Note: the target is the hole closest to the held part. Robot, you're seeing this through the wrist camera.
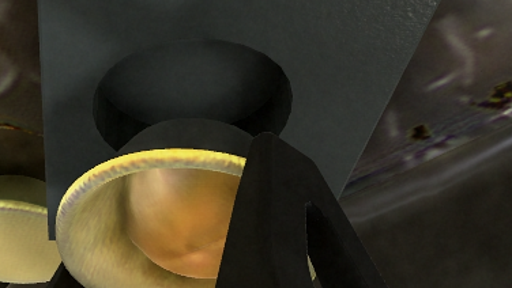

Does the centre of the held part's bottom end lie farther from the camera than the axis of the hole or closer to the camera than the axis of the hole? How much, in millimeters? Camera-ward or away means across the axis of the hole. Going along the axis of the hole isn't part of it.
0.6 mm closer
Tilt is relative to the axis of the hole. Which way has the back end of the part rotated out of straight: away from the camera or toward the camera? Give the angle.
Toward the camera, 7°
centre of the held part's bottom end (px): [196, 170]
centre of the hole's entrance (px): [193, 112]
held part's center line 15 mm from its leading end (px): [191, 224]
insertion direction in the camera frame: [0.00, -0.81, 0.59]
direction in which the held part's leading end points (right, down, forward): [0.11, -0.73, 0.68]
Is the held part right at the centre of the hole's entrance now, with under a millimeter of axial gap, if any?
no
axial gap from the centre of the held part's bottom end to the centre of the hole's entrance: 17.0 mm
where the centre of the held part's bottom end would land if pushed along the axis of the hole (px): [194, 110]
